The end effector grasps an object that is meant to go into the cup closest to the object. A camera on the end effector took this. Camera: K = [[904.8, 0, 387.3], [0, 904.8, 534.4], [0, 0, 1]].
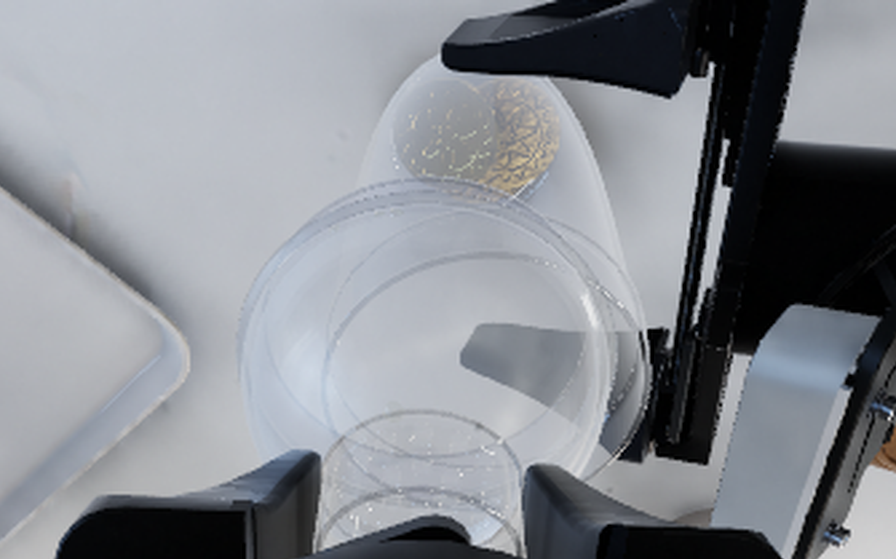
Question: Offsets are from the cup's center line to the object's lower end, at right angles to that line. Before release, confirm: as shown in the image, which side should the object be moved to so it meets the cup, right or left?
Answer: Right
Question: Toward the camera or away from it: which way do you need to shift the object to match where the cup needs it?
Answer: Away
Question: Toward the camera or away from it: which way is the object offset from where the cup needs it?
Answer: Toward
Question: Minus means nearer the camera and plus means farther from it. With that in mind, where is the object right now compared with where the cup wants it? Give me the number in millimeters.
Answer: -22.2 mm
